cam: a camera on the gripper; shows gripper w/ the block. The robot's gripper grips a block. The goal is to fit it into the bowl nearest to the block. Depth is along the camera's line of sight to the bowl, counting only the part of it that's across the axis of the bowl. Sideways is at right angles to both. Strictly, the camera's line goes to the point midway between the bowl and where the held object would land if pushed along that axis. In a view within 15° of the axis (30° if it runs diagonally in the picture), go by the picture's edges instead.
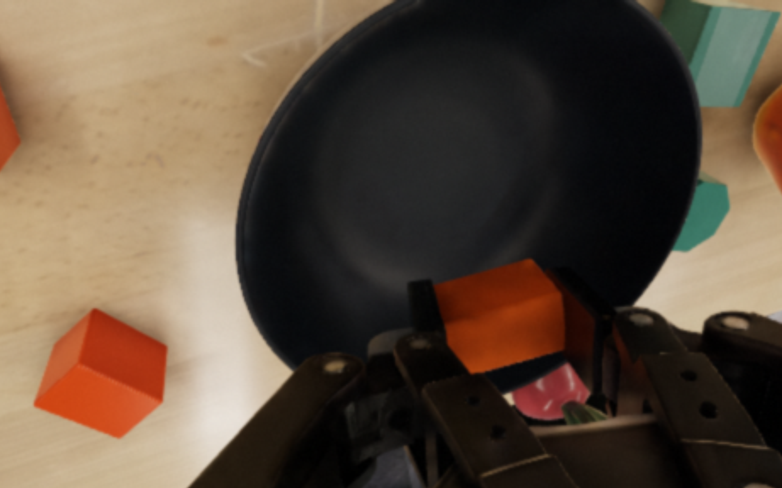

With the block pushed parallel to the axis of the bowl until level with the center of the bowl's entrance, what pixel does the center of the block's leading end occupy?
(459, 264)

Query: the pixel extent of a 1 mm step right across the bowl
2.9

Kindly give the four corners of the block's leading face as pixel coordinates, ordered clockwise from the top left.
(418, 287), (531, 256), (541, 309), (433, 340)

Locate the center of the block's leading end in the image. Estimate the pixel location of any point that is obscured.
(481, 299)

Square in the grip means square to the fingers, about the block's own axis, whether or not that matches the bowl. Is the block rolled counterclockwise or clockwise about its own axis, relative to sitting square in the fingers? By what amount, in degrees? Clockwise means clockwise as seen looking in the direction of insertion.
11° counterclockwise

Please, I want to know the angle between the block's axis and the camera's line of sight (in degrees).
25

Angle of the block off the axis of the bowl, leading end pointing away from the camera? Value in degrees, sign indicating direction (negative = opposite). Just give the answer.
20

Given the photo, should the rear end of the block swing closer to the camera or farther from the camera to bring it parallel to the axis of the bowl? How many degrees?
20° farther

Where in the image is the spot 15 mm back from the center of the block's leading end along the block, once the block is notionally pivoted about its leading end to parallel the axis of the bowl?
(500, 328)

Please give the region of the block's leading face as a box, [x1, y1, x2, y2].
[418, 256, 541, 340]

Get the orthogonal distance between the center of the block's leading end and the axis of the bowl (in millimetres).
13
